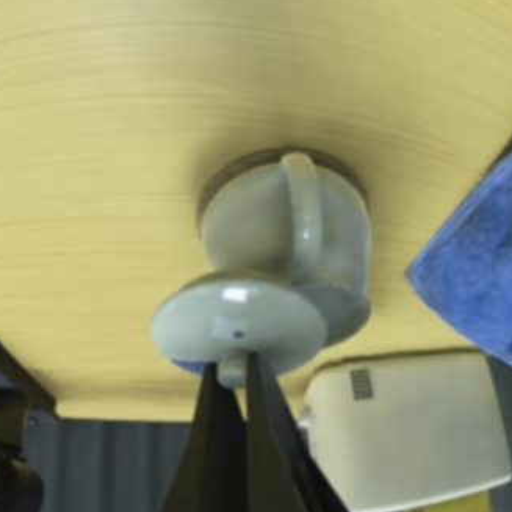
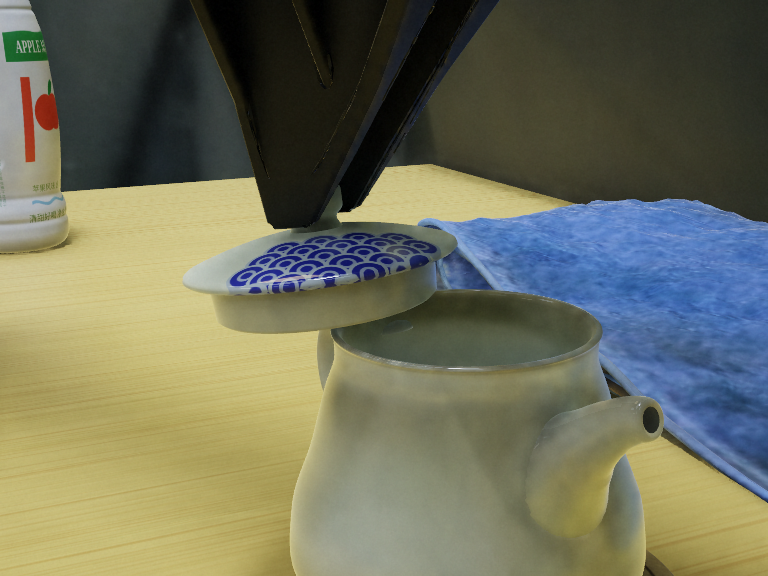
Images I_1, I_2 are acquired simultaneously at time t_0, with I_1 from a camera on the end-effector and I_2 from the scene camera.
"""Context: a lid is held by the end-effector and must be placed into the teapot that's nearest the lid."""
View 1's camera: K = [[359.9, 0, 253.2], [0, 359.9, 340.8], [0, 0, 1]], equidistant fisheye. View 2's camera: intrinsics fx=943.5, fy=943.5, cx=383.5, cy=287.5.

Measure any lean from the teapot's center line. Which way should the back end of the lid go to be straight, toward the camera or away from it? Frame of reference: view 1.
Away from the camera, by 6°.
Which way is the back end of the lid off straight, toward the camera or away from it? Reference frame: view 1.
Toward the camera, by 6°.
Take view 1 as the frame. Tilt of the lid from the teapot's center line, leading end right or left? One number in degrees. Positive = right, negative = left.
+3
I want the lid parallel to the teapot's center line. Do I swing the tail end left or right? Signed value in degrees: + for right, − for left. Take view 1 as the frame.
+3
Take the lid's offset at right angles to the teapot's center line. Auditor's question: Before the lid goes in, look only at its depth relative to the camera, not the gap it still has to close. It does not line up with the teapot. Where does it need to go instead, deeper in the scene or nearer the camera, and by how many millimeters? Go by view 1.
Deeper in the scene, 20.9 mm
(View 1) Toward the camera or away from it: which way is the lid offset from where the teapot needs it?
Toward
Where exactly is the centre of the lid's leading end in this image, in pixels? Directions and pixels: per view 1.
(239, 314)
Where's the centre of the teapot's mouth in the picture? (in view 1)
(300, 324)
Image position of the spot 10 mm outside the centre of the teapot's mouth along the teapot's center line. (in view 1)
(303, 345)
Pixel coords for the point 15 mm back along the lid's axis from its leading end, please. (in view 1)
(238, 348)
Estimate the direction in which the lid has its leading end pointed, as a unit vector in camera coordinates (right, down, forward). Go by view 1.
[0.00, -0.84, 0.54]
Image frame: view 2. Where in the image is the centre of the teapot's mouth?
(464, 323)
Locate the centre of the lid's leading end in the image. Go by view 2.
(327, 304)
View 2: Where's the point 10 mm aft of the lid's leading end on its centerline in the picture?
(321, 262)
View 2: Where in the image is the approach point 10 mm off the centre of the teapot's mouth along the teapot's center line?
(464, 281)
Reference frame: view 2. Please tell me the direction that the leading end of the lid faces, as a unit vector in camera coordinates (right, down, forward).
[0.13, 0.97, 0.20]
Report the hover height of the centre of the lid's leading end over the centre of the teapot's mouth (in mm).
4.5
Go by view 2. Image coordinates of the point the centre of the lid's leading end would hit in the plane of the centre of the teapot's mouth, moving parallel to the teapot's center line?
(328, 323)
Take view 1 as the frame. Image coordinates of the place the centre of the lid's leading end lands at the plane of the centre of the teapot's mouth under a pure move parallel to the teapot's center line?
(238, 304)
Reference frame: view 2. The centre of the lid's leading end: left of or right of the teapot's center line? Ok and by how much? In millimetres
31.7 mm left
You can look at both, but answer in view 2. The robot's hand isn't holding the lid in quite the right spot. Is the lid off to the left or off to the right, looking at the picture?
It's off to the left.
